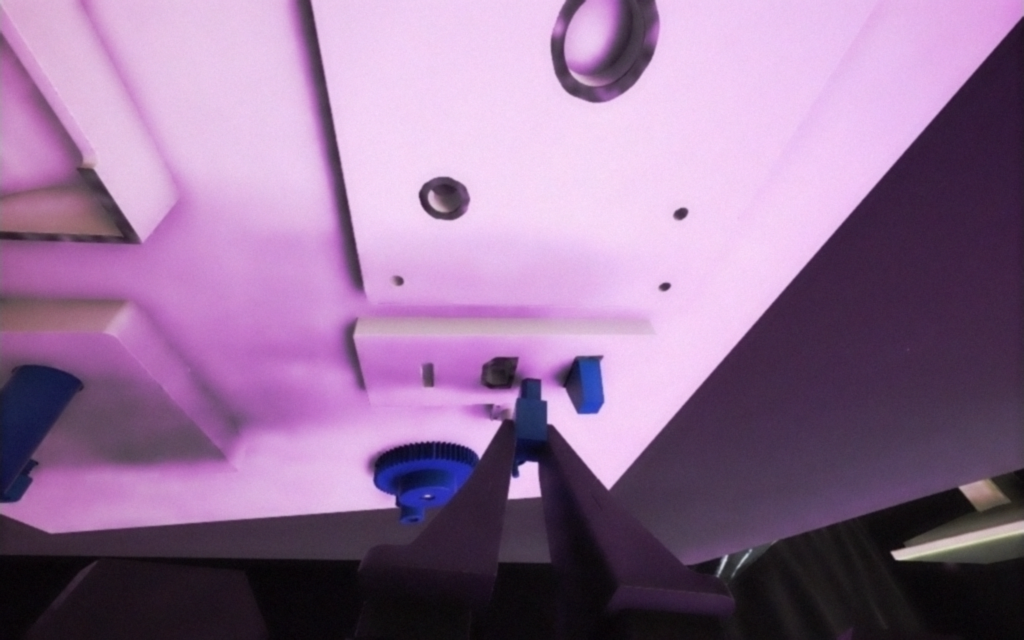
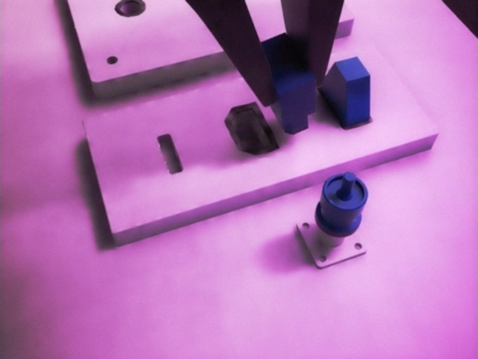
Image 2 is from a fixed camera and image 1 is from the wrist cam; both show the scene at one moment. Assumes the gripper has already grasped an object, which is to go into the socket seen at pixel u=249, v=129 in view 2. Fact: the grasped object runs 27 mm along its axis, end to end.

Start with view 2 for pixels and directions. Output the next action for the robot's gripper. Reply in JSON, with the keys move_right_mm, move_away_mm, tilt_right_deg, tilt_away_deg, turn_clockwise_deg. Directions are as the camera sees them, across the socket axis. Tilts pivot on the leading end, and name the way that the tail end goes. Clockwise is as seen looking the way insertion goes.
{"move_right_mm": -12.8, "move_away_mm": -2.8, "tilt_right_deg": 8, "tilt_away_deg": 7, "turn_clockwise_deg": 0}
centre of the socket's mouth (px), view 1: (498, 374)
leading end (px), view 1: (529, 388)
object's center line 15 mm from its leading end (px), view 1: (527, 421)
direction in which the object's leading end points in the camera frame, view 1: [0.06, -0.76, 0.65]
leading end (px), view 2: (287, 114)
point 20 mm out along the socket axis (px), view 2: (250, 88)
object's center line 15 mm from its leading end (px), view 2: (284, 87)
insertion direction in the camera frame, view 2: [0.00, 0.57, 0.82]
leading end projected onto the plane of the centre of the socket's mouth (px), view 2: (286, 125)
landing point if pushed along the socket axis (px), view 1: (527, 377)
